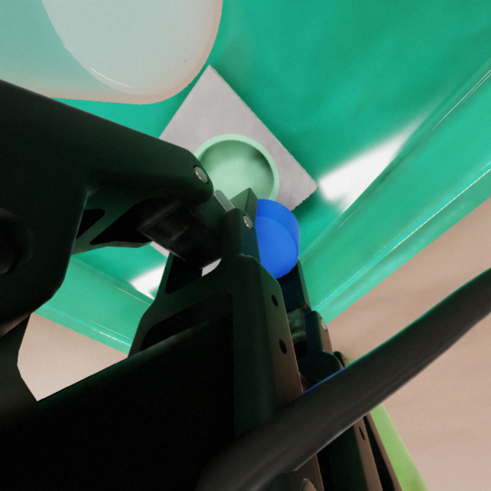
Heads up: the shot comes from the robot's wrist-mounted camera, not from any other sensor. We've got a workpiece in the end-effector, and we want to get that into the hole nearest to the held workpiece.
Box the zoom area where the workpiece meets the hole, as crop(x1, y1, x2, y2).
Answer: crop(130, 80, 390, 340)
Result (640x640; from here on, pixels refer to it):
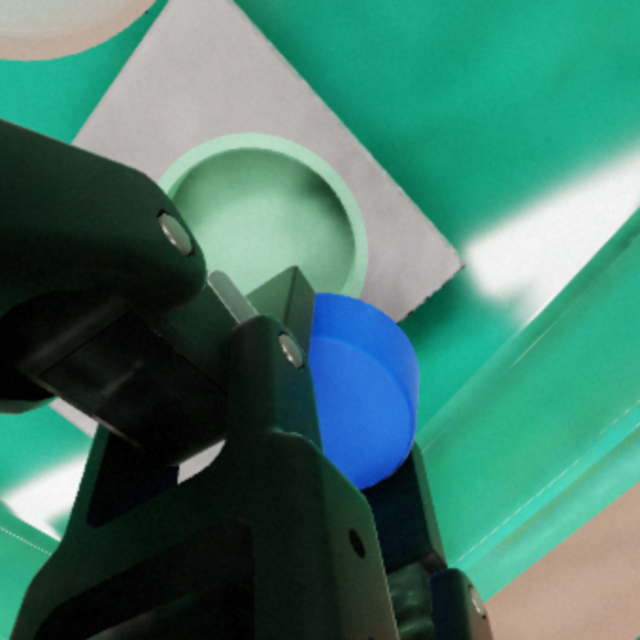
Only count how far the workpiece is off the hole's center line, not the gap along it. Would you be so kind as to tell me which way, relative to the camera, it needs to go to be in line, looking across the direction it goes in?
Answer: Toward the camera
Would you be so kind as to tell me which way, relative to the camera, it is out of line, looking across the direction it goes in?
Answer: Away from the camera
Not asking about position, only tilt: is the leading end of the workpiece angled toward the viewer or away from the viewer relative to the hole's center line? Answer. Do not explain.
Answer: Toward
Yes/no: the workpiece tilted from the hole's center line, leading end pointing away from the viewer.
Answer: No
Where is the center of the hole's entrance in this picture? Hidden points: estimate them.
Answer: [253, 259]
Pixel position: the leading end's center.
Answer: [327, 376]
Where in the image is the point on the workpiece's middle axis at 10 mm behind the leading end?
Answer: [319, 402]
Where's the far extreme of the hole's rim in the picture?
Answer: [239, 351]
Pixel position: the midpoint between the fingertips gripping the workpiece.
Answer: [318, 383]
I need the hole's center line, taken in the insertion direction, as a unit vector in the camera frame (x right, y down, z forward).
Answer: [0.08, -0.49, 0.87]
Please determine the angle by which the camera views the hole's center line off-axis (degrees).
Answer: 17 degrees
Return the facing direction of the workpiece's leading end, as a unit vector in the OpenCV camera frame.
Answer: [0.22, -0.56, 0.80]
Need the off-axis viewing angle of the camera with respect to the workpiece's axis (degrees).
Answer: 33 degrees
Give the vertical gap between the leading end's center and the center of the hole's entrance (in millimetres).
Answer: 5.1 mm
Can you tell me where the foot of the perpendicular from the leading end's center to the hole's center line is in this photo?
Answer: [249, 265]
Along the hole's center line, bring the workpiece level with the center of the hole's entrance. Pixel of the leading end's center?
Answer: [328, 366]
